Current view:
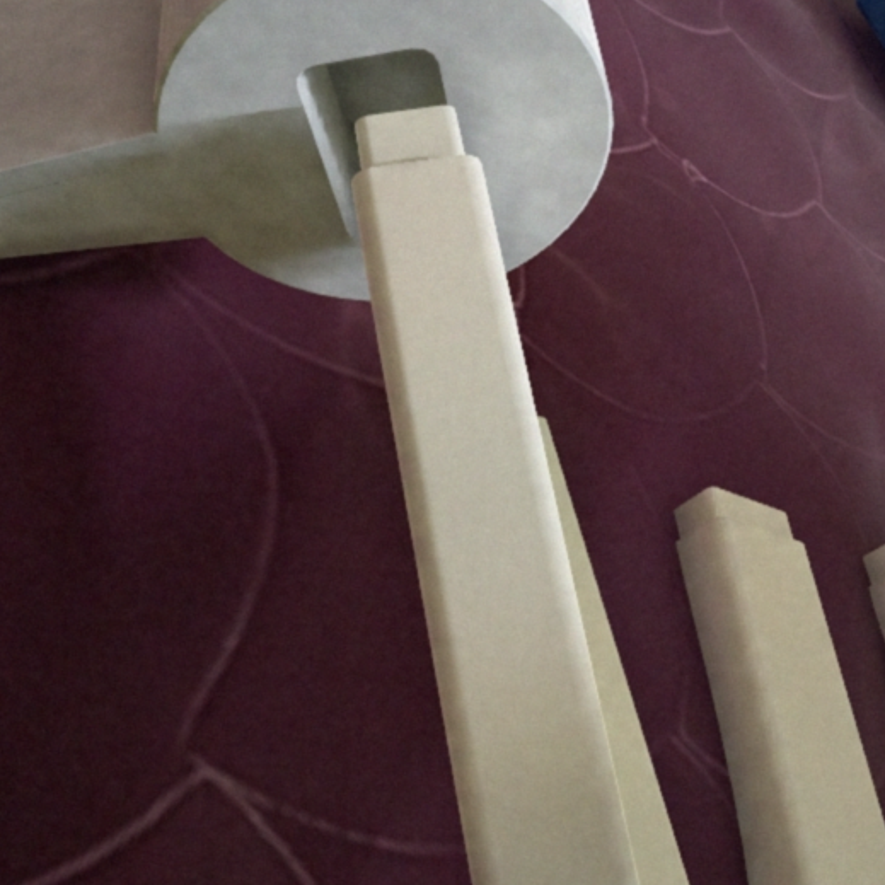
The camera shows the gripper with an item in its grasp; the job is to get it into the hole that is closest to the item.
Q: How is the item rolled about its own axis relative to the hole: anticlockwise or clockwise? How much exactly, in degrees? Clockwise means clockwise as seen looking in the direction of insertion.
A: clockwise, 7 deg
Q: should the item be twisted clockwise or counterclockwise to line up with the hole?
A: counterclockwise
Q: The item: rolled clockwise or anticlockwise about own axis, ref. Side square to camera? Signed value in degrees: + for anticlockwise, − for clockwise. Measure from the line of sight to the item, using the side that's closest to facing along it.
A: -4
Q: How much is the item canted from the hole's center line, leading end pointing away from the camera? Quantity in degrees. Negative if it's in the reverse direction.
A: -13
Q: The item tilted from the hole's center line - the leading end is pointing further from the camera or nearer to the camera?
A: nearer
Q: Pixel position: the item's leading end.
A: (409, 171)
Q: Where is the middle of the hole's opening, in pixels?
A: (389, 153)
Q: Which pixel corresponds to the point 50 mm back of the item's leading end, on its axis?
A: (461, 439)
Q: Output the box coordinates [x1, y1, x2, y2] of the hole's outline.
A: [290, 44, 472, 244]
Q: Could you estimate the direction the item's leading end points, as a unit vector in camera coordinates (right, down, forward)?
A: [-0.20, -0.92, 0.33]
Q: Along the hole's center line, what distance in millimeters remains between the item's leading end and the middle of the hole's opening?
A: 5.0 mm
